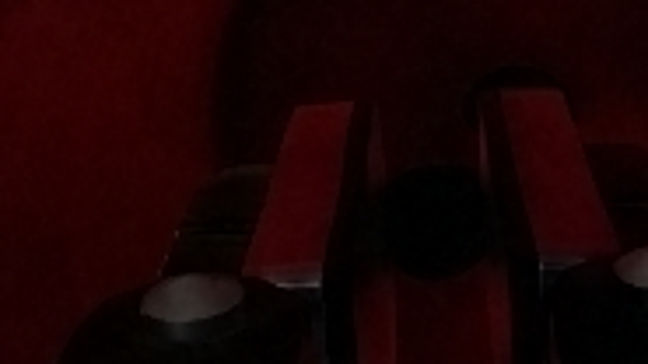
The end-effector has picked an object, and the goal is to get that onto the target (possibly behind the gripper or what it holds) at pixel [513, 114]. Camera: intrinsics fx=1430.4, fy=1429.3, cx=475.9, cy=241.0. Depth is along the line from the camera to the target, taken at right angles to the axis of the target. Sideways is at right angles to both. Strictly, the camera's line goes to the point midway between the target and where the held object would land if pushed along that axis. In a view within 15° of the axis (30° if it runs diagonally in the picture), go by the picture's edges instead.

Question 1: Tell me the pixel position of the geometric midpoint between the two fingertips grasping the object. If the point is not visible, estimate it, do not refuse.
x=437, y=225
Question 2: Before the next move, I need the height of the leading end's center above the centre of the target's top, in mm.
34 mm
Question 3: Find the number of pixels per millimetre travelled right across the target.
9.5
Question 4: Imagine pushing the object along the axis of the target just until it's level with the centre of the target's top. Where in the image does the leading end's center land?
x=492, y=107
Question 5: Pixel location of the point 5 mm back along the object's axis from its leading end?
x=435, y=224
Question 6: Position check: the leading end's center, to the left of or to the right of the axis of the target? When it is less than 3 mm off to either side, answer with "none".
none
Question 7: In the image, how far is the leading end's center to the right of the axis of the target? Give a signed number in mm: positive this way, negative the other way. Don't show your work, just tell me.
-2
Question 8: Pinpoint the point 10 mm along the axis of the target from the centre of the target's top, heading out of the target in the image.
x=502, y=140
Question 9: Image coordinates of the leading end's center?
x=439, y=214
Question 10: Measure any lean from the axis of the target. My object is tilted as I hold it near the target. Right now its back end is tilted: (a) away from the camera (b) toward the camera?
b
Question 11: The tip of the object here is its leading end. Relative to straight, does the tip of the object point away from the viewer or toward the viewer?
away
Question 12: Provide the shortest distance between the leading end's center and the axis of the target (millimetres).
2 mm
